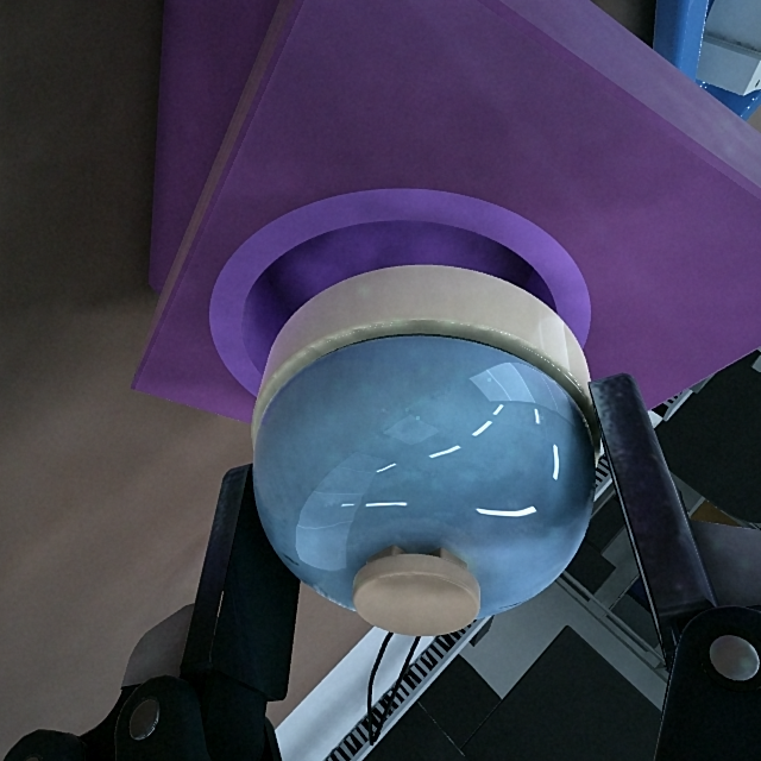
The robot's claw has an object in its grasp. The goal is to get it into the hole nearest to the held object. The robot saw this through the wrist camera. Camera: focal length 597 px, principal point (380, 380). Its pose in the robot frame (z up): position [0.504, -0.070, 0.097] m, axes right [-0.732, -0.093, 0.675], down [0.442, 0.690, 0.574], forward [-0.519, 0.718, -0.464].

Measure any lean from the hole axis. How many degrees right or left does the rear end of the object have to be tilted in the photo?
3° right.

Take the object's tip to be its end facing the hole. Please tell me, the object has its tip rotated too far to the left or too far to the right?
Too far to the right.

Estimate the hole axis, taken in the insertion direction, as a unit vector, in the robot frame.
[-0.67, -0.14, -0.73]

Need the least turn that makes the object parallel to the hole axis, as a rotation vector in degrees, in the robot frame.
[-8, -5, 9]

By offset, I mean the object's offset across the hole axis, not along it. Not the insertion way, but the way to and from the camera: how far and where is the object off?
3 mm too far from the camera

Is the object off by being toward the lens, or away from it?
Away from the lens, 3 mm.

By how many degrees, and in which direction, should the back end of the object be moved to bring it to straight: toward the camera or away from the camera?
13°, away from the camera

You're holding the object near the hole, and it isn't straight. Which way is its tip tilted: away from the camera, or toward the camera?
away

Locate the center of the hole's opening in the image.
(398, 345)

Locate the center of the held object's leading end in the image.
(423, 403)

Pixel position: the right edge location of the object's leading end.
(587, 407)

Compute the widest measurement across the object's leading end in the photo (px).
324

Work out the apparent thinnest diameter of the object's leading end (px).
237

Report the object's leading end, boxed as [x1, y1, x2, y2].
[265, 264, 588, 502]

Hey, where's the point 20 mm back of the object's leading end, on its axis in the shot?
(420, 478)

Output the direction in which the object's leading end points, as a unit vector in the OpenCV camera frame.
[0.08, -0.66, 0.75]

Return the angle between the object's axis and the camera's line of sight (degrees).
43

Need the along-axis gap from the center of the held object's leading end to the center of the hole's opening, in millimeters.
14

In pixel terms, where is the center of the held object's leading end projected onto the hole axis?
(398, 396)

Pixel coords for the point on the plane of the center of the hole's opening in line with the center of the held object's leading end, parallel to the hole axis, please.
(421, 352)
